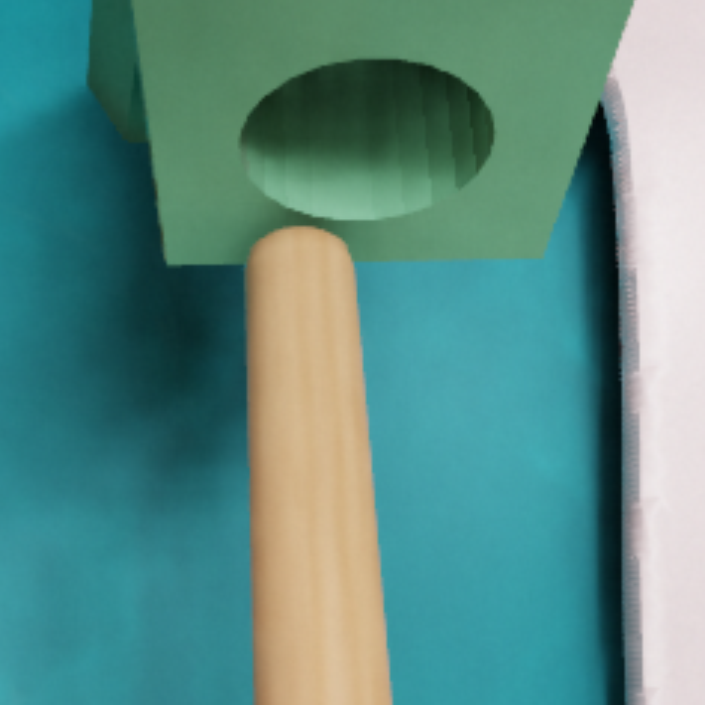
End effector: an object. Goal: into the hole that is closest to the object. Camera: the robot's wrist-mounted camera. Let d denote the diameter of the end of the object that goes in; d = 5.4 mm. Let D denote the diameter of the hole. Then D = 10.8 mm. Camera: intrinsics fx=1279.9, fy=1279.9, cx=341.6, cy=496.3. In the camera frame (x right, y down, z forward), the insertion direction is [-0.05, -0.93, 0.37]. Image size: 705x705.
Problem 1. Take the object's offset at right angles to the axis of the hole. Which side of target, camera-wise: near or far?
Far.
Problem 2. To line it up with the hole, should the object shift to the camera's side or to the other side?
the camera's side
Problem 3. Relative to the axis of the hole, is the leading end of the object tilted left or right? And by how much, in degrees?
0.2 degrees left
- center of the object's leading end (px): (298, 247)
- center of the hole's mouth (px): (366, 146)
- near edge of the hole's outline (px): (365, 58)
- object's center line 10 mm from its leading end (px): (308, 446)
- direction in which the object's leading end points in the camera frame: [-0.06, -0.93, 0.35]
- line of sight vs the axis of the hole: 52.8 degrees
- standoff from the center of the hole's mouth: 1.2 mm
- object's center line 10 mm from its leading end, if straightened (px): (307, 444)
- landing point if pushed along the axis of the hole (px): (297, 225)
